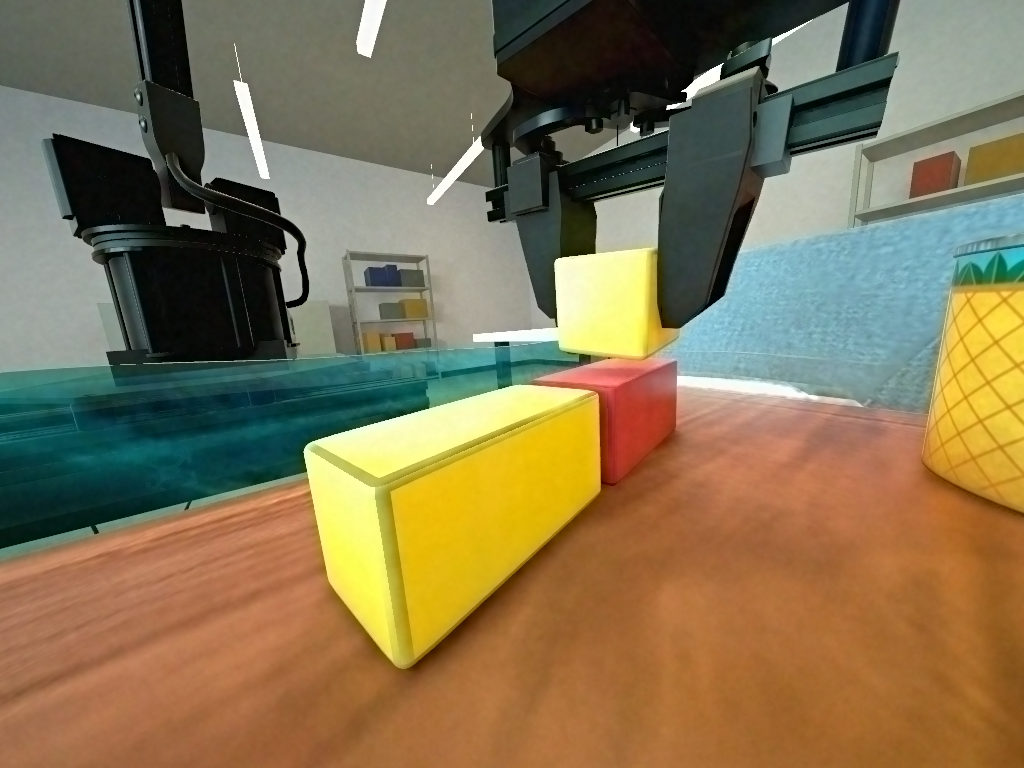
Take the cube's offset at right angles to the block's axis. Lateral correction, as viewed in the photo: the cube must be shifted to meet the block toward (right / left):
Left

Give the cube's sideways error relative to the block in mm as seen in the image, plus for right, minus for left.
+2.5 mm

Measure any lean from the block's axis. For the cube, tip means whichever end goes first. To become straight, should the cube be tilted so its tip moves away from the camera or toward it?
It should be tilted so its tip moves toward the camera.

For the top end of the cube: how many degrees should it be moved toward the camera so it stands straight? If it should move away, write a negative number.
-10°

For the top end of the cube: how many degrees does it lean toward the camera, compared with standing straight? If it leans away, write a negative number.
+10°
